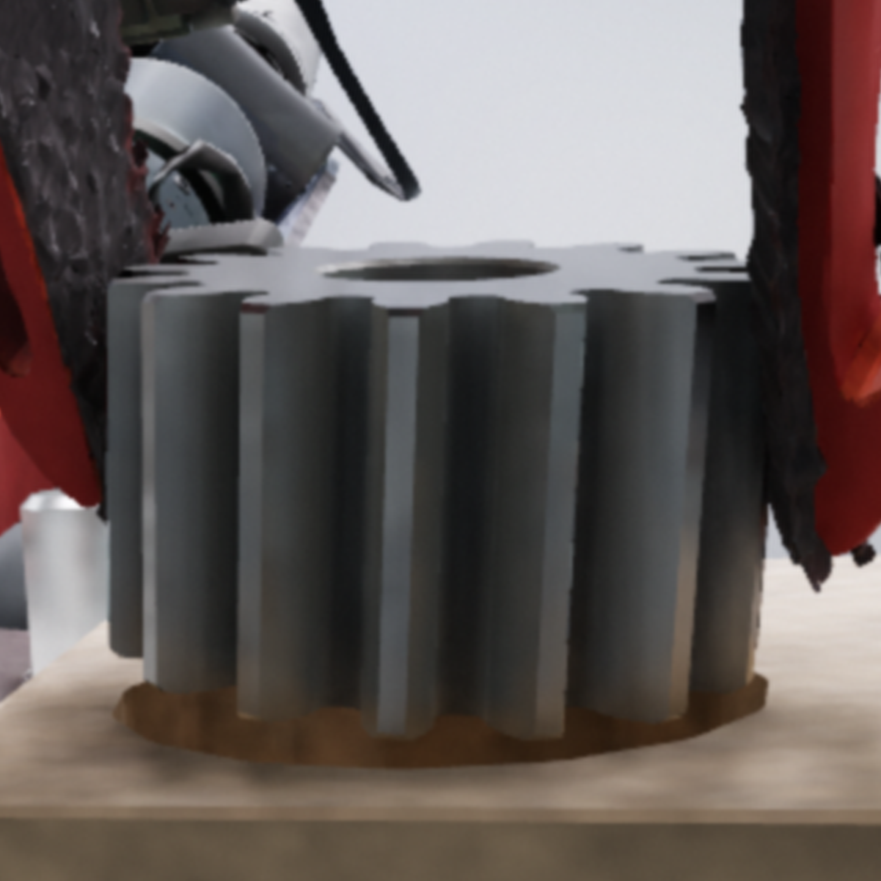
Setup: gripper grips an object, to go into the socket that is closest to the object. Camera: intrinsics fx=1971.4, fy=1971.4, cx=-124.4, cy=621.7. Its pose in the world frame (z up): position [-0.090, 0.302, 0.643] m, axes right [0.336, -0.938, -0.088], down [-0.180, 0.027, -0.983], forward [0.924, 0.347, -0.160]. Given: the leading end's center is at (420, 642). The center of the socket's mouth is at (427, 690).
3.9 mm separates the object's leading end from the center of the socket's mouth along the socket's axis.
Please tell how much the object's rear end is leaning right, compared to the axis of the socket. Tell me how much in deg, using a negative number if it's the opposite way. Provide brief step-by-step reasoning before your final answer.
Leading end at (420, 642)
20 mm back along its center line: (430, 350)
If it were straight, that would be at (407, 348)
The difference has a component of 22.8 px right
At about 15.7 px/mm, that's 22.8 / 15.7 = 1.5 mm
Its rear end leans asin(1.5 / 20) = 4° that way, so its leading end points left
Answer: 4

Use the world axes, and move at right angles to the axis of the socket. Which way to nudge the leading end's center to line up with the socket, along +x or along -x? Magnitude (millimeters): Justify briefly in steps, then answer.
Move right ≈ 0.3 mm, along [0.09, -1.00, 0.00]
Move to the far side ≈ 2.3 mm, along [1.00, 0.09, 0.00]
x: 0.3 × 0.09 + 2.3 × 1.0 = 2.3 mm
Answer: 2.3 mm +x

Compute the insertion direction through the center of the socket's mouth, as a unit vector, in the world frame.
[0.00, 0.00, -1.00]

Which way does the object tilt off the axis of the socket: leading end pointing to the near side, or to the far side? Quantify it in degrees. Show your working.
If it were straight, the object would be seen about 79° from end-on
It's seen about 74° from end-on
Its rear end leans 79 - 74 = 5° to the near side, so its leading end points to the far side
Answer: 5° to the far side

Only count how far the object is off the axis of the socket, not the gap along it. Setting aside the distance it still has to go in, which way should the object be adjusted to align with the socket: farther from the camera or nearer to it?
Farther

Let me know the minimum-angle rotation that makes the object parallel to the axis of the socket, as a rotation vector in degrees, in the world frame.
[-5, 5, 0]

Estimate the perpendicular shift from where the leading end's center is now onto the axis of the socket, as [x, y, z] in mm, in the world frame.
[2.3, -0.1, 0.0]
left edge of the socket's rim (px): (114, 700)
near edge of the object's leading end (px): (422, 743)
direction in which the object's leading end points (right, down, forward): [0.04, 0.96, 0.27]
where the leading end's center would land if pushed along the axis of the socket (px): (423, 697)
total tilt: 7°
